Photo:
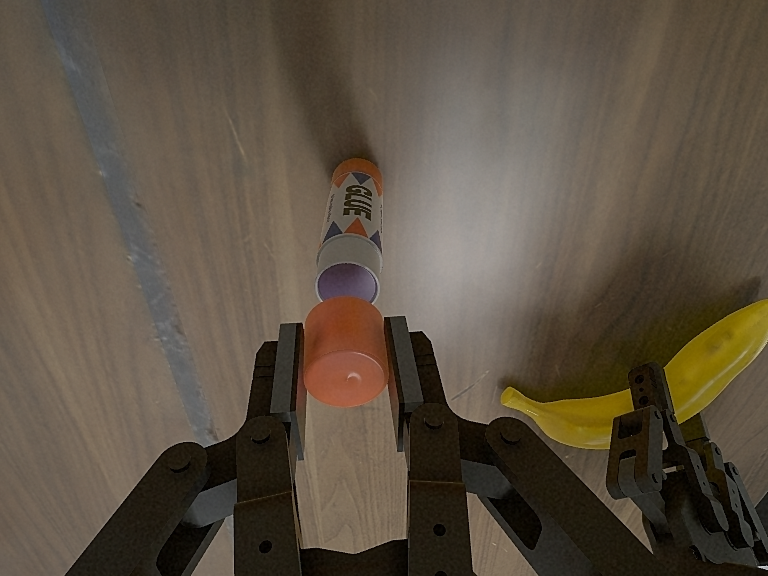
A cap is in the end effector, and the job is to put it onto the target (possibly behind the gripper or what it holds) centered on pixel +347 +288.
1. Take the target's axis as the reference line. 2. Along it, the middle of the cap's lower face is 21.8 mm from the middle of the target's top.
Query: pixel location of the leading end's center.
(344, 327)
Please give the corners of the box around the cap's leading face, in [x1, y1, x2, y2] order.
[304, 295, 383, 355]
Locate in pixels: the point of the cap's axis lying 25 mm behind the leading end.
(346, 380)
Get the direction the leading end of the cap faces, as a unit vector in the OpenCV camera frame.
[-0.09, -0.59, 0.80]
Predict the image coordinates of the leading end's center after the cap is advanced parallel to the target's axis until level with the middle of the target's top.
(348, 289)
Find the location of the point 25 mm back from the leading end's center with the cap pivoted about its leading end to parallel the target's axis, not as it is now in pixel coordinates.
(339, 380)
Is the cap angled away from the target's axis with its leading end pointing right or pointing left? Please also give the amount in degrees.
left, 5°
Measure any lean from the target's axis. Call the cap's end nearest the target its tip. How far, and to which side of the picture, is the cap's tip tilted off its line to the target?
5° to the left
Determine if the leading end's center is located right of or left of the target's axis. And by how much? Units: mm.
right, 0.3 mm
